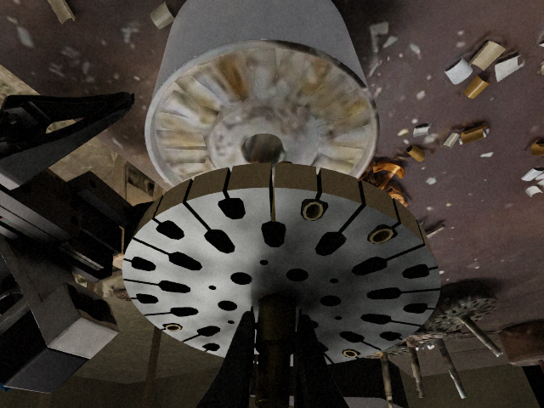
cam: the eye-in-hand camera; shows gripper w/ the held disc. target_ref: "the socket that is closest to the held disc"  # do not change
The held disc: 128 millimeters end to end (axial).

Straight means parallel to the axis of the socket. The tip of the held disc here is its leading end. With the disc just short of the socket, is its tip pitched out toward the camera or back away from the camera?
Back away from the camera
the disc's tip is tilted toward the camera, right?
no
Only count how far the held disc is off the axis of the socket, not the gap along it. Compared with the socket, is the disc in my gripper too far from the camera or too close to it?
It's too far from the camera.
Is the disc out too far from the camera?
Yes
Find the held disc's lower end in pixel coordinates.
(285, 169)
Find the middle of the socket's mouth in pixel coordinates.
(263, 150)
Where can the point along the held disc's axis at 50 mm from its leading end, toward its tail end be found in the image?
(281, 231)
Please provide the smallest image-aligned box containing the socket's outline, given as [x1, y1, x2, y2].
[242, 134, 285, 165]
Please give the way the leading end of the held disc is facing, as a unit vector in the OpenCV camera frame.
[0.06, -0.68, 0.73]
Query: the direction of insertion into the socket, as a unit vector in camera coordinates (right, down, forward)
[-0.05, -0.79, 0.61]
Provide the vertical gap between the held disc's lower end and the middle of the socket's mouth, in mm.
6 mm
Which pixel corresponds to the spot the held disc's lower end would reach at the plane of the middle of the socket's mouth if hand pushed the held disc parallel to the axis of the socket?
(284, 162)
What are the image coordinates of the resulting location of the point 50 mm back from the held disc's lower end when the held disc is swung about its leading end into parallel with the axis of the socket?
(292, 240)
